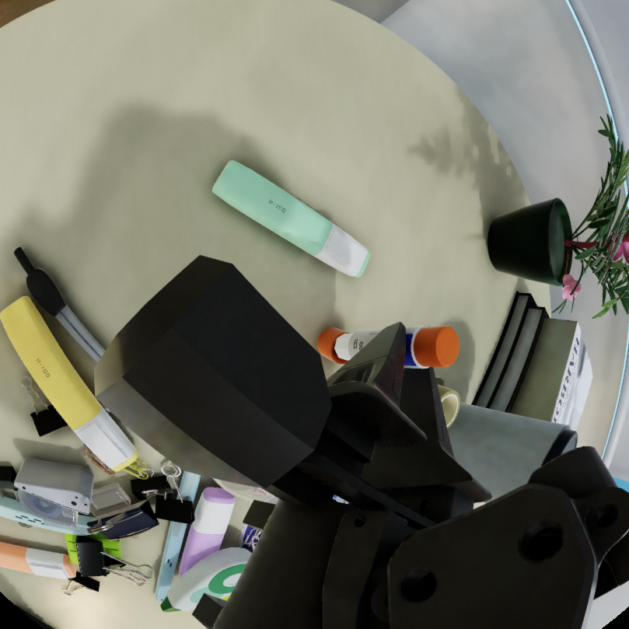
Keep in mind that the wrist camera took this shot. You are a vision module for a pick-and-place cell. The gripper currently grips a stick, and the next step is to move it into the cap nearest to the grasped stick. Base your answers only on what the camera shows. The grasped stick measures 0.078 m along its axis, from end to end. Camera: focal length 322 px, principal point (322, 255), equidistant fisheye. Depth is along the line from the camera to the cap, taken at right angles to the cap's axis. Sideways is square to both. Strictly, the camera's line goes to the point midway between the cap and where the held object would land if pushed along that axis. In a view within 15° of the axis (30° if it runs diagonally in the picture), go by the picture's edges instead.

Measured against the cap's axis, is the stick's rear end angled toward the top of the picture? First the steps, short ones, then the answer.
Leading end at (345, 346)
50 mm back along its center line: (403, 347)
If it were straight, that would be at (401, 368)
The difference has a component of 20.8 px toward the top of the picture
At about 2.0 px/mm, that's 20.8 / 2.0 = 10.4 mm
Its rear end leans asin(10.4 / 50) = 12° that way, so its leading end points toward the bottom of the picture
Answer: yes
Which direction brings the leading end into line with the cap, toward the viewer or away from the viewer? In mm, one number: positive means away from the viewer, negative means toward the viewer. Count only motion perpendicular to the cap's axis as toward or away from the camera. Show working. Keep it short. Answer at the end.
Leading end at (345, 346), cap at (344, 348)
Gap along the axis ≈ 6.4 mm
Pushed straight in, it lands at (340, 344)
Its miss has a component of 5.9 px toward the viewer
Scale that way ≈ 1.25 px/mm
Offset = 5.9 / 1.25 = 4.7 mm
Answer: 4.7
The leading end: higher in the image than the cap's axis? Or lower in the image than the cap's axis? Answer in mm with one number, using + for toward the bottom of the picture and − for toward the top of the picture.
-1.2
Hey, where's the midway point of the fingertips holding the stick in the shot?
(405, 340)
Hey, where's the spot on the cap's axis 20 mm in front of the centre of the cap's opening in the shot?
(363, 356)
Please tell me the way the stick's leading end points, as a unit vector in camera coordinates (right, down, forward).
[-0.52, 0.22, 0.83]
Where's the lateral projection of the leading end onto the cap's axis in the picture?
(350, 350)
